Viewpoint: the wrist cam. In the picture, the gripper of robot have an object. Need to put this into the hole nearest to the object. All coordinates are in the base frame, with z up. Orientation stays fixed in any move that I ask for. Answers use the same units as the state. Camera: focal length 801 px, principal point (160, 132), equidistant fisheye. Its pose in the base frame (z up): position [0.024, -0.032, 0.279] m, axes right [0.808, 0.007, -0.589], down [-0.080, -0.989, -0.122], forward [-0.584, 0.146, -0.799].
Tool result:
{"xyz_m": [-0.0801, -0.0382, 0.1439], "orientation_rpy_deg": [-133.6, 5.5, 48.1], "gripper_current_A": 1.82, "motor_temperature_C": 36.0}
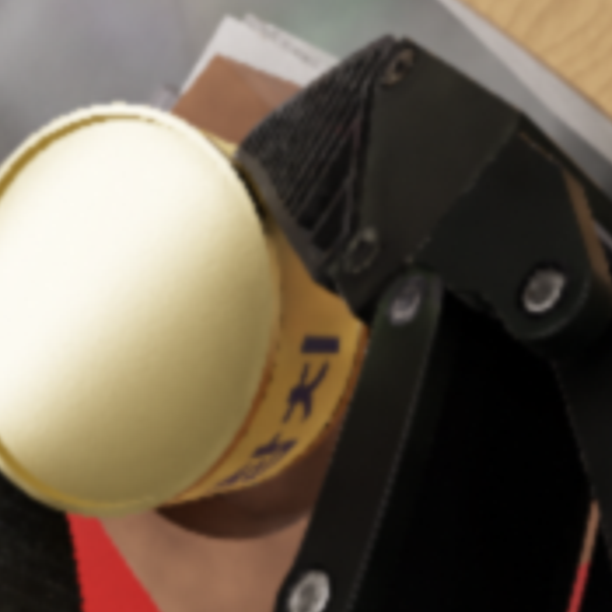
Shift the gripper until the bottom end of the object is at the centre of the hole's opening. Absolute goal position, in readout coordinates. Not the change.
[-0.0859, -0.0552, 0.1322]
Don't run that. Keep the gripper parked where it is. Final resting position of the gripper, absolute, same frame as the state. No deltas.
[-0.0801, -0.0382, 0.1439]
